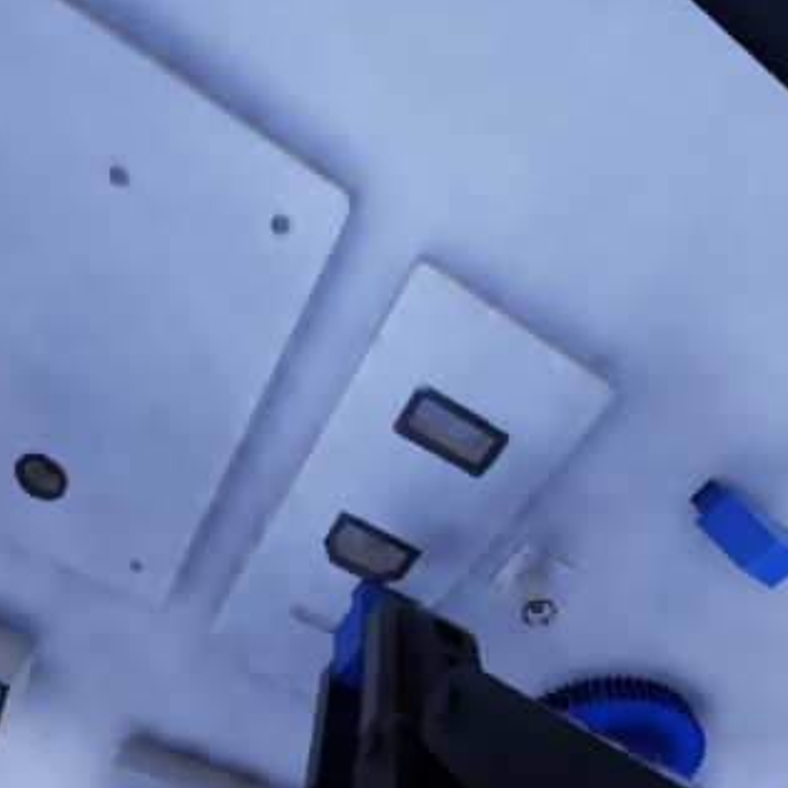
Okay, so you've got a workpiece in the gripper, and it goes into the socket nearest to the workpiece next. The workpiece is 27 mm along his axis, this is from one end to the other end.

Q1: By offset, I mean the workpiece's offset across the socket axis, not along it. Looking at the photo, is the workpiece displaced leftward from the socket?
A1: No
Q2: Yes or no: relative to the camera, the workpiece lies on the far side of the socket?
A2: Yes
